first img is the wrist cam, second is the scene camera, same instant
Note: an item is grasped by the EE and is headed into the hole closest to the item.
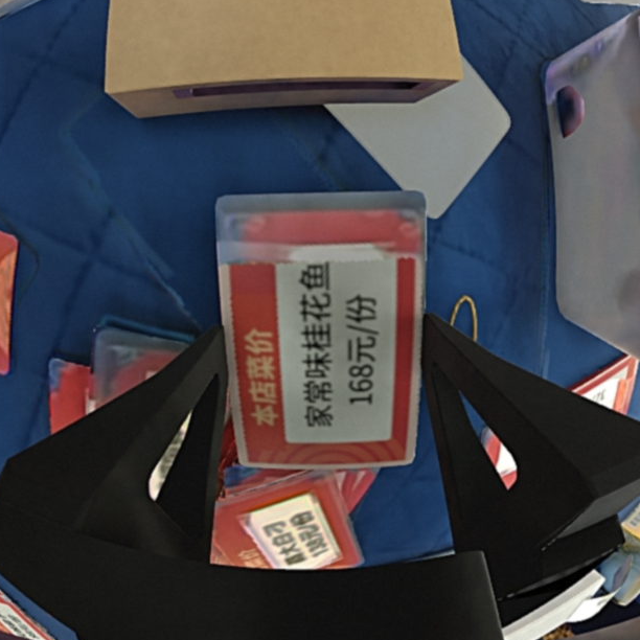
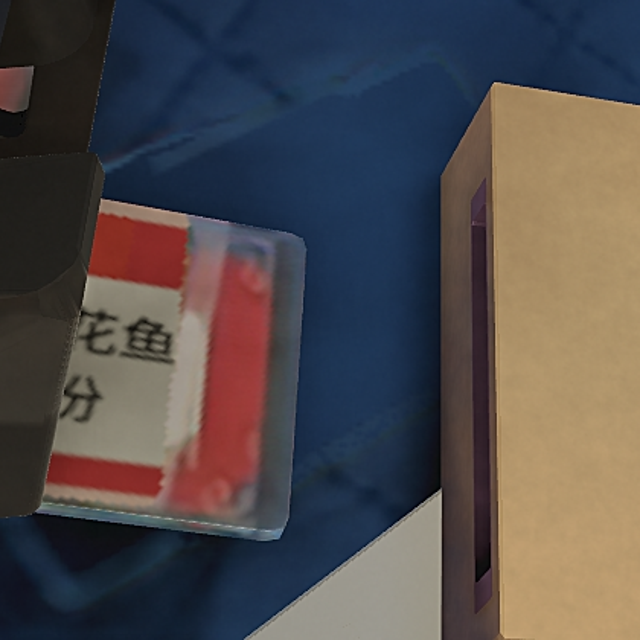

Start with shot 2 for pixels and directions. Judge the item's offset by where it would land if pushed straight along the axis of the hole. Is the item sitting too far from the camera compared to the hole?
Yes

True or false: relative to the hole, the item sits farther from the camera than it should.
True

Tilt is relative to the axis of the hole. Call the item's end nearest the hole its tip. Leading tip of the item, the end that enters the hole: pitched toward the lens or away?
Toward the lens

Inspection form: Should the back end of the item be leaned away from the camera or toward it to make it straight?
The back end should be leaned 2° toward the camera.

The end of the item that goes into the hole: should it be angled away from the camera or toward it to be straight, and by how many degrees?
Away from the camera, 2°

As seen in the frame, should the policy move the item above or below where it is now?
Above

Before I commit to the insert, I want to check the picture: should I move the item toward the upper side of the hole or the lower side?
Move it toward the upper side in the picture.

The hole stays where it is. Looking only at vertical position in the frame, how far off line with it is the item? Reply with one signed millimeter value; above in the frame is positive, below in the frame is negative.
-2.1 mm

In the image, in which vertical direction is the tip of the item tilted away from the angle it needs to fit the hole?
Down
